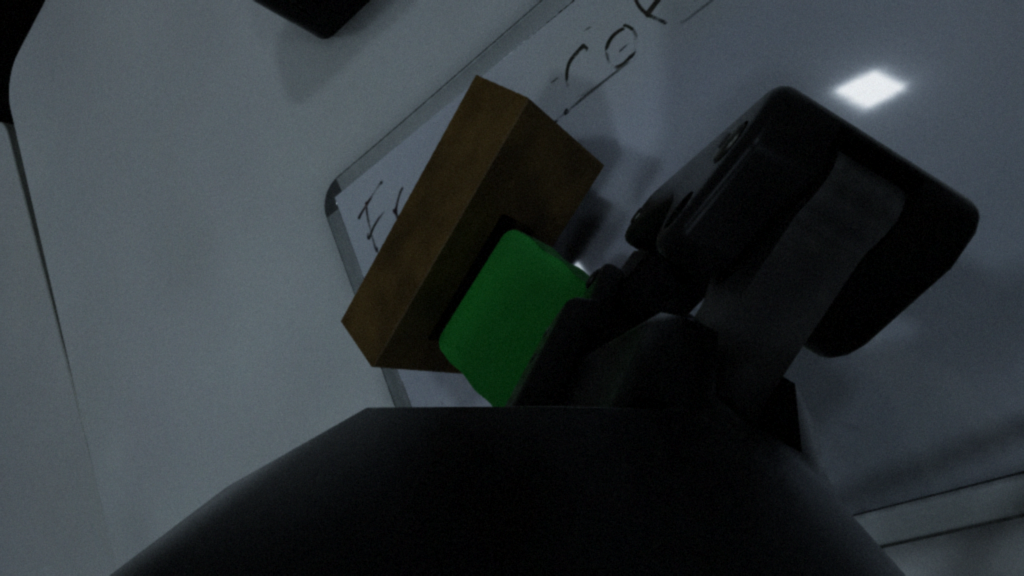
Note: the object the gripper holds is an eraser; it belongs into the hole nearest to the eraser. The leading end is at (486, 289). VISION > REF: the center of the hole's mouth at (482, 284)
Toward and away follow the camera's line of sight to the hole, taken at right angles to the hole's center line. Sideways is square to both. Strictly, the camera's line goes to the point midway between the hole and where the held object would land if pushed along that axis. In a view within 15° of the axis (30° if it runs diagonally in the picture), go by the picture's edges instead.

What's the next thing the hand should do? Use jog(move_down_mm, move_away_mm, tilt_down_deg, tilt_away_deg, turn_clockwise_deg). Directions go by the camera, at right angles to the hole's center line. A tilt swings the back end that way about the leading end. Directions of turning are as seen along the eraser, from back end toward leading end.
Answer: jog(-0.6, -0.2, 0, -4, 0)
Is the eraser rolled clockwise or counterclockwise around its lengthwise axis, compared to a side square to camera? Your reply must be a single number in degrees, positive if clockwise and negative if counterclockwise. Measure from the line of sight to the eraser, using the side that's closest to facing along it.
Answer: -17
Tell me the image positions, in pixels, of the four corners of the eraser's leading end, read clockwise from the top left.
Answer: (505, 227), (534, 241), (469, 342), (435, 339)
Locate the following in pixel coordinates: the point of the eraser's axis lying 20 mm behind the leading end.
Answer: (518, 319)
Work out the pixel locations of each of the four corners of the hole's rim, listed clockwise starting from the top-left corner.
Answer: (502, 213), (536, 230), (465, 344), (427, 338)
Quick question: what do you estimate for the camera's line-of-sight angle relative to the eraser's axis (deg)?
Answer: 54
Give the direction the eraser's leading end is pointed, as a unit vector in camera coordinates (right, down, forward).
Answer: [-0.63, -0.55, 0.55]
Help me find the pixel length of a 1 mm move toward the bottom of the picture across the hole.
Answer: 2.5
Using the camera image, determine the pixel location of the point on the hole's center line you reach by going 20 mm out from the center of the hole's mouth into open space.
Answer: (512, 311)
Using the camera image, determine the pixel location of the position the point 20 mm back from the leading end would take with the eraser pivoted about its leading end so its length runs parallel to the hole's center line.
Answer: (516, 318)
